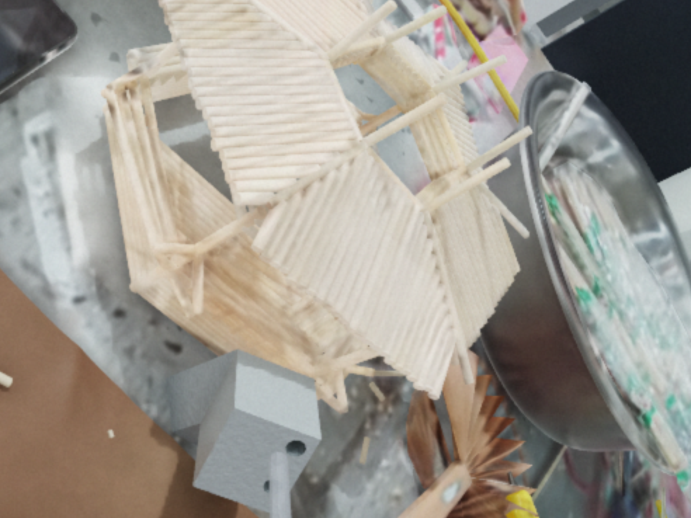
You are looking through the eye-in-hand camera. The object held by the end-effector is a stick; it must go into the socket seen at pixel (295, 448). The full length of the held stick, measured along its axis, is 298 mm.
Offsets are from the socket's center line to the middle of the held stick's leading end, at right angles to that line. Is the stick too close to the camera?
Yes.
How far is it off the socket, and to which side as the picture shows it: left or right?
6.7 mm to the left
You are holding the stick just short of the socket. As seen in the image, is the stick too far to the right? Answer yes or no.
No
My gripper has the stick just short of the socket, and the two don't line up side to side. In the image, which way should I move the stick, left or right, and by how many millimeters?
Right, 6.7 mm
